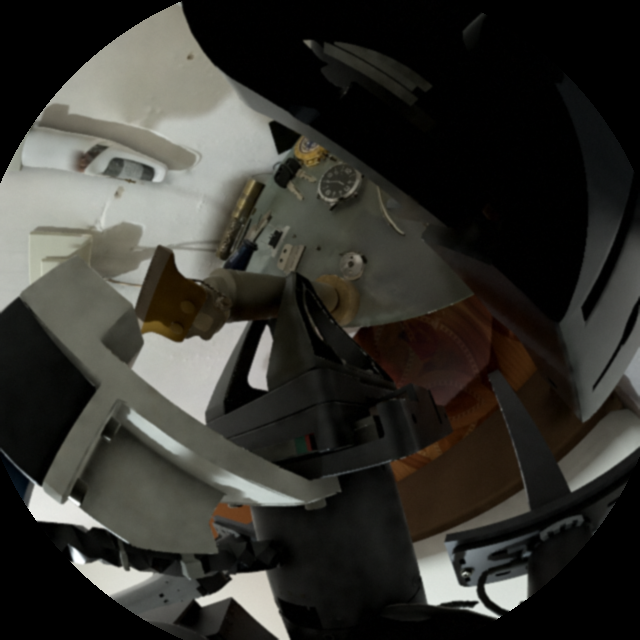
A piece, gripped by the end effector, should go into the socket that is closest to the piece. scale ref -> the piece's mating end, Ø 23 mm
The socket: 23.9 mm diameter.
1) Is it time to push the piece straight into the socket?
Not yet. Swing the piece's tail end 4 degrees toward the top of the picture and 8 degrees away from the viewer, pivoting on its leading end. Shift the piece 1 mm toward the bottom of the picture and 2 mm away from the viewer. Then push it straight in.
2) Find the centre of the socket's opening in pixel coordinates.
[326, 300]
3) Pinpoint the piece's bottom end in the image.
[327, 298]
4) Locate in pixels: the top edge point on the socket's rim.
[329, 285]
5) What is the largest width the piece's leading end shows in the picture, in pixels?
25
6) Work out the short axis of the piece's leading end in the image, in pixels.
22
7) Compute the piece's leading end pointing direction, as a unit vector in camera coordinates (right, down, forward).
[0.45, -0.07, 0.89]
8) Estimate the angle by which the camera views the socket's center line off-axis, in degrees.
33
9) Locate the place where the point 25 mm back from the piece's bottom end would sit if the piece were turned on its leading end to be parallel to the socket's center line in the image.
[307, 294]
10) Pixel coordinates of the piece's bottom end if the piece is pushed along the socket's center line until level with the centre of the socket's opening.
[328, 298]
